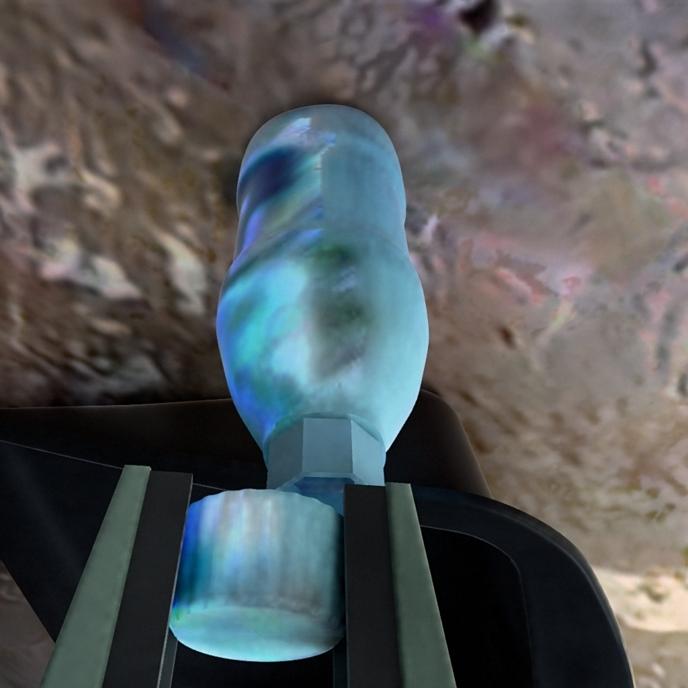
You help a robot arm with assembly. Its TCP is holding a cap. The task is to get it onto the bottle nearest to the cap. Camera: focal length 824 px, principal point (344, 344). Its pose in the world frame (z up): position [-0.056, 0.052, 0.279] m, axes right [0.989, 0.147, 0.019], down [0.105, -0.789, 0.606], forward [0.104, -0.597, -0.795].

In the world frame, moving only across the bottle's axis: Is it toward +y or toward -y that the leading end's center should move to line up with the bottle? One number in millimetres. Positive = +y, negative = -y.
-11.8
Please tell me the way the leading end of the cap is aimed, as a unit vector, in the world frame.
[-0.01, 0.26, -0.97]
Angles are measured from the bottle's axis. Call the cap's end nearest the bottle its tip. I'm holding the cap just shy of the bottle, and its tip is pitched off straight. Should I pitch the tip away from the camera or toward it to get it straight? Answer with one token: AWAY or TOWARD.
AWAY
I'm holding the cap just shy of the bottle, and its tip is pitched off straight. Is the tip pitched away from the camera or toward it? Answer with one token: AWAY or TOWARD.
TOWARD
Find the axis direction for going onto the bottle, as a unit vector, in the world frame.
[0.00, 0.00, -1.00]
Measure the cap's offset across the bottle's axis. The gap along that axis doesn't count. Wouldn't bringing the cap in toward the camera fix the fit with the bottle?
No
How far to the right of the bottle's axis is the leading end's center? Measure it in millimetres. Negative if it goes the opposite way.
-11.8
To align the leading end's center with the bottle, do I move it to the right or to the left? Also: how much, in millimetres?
Right, 11.8 mm
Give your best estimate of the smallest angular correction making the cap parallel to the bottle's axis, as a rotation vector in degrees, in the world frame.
[-15, 0, 0]
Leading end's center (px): (264, 528)
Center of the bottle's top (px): (324, 513)
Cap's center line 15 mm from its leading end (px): (258, 608)
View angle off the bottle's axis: 49 deg
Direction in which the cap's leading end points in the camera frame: [0.01, -0.79, 0.62]
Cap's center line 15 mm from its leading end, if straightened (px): (259, 597)
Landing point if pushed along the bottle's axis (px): (268, 469)
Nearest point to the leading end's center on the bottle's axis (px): (324, 573)
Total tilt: 15 deg
